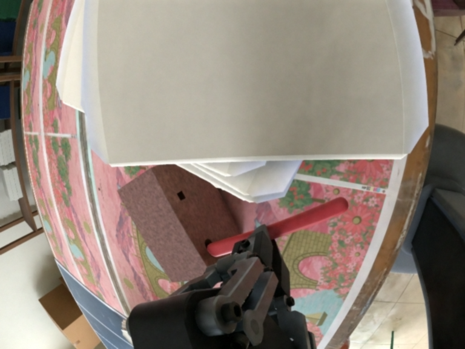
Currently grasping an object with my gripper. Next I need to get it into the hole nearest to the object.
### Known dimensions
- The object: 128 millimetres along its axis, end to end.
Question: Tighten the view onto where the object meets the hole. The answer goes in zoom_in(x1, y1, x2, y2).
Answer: zoom_in(160, 190, 260, 290)
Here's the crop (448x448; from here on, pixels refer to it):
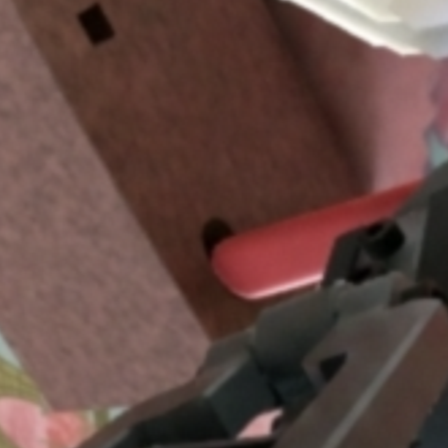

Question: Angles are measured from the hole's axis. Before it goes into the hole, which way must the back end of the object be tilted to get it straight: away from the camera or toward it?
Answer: The back end must be tilted 5° away from the camera.

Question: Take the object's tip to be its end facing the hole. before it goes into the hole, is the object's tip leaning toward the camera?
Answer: no

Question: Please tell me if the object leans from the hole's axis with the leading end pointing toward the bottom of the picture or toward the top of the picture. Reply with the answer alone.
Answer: down

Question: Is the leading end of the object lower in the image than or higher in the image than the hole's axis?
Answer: lower

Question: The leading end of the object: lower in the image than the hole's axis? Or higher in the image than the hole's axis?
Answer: lower

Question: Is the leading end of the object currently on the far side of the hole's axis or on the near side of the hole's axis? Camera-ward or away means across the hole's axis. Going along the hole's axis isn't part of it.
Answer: near side

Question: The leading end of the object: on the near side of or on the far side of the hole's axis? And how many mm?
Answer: 9.0 mm to the near side

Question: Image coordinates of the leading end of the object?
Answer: (220, 274)

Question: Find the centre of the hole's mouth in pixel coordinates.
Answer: (228, 258)

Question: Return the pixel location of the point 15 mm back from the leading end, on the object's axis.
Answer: (273, 259)

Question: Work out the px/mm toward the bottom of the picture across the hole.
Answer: 4.6

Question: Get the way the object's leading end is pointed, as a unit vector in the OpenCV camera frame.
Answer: [-0.75, 0.42, 0.51]

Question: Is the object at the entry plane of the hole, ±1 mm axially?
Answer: no

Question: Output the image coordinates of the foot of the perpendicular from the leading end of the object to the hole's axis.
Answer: (243, 255)

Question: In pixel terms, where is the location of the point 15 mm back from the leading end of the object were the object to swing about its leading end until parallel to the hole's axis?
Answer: (278, 261)

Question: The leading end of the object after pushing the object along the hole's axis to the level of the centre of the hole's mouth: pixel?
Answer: (206, 277)
